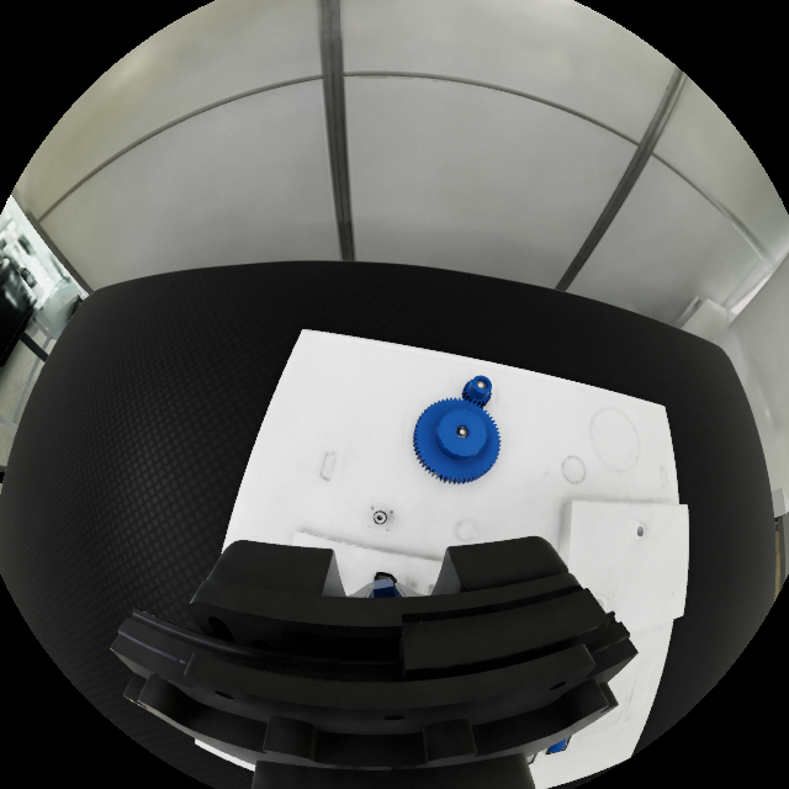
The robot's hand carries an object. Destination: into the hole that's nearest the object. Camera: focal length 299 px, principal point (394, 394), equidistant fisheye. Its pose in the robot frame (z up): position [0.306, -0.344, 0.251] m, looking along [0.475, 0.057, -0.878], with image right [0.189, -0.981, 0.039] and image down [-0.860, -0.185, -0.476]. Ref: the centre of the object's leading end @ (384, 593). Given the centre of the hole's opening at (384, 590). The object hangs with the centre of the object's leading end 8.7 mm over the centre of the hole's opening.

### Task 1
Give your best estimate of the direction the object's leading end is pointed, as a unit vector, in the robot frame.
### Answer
[0.12, 0.03, -0.99]

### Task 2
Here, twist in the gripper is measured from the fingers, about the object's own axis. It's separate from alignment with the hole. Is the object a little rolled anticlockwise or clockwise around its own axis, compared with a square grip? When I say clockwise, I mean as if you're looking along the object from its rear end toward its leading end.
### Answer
Anticlockwise

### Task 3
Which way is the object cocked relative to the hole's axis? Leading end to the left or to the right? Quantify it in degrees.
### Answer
Left, 1°

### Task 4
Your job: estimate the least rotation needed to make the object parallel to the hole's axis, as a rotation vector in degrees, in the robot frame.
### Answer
[-2, 7, 0]

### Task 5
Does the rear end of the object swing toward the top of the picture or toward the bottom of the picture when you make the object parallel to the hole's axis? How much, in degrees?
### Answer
Up, 7°

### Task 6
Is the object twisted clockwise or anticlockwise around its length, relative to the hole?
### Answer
Anticlockwise

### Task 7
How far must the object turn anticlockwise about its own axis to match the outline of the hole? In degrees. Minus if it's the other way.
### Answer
-22
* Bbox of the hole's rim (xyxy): [373, 575, 393, 604]
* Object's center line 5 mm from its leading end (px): (384, 595)
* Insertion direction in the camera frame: [-0.04, 0.48, 0.88]
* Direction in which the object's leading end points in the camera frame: [-0.05, 0.36, 0.93]
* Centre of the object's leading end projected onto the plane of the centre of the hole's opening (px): (384, 590)
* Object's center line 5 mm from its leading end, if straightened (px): (384, 594)
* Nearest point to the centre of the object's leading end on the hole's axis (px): (384, 592)
